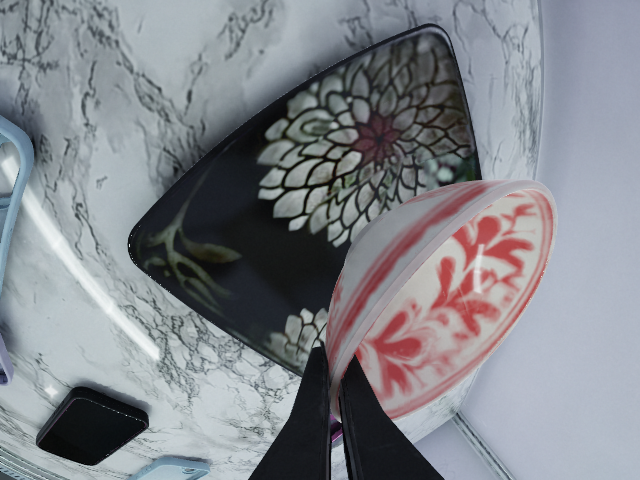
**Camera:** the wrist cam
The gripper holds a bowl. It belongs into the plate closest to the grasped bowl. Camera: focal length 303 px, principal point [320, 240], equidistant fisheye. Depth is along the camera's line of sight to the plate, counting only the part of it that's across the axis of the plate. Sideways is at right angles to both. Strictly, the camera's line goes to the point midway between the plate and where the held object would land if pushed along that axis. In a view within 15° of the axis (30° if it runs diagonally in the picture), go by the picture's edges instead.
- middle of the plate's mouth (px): [368, 242]
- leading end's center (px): [387, 254]
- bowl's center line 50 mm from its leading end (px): [458, 319]
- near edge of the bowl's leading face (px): [360, 228]
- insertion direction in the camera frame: [-0.41, -0.49, 0.77]
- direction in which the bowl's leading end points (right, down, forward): [-0.42, -0.48, 0.77]
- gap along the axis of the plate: 29.2 mm
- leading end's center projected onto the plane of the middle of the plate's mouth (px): [357, 226]
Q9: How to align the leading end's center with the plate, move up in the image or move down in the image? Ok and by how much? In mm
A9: down, 2.3 mm
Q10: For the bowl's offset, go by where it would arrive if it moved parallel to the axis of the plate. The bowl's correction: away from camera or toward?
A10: Away from the camera.
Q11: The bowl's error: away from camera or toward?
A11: Toward the camera.
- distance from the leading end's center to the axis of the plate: 15.3 mm
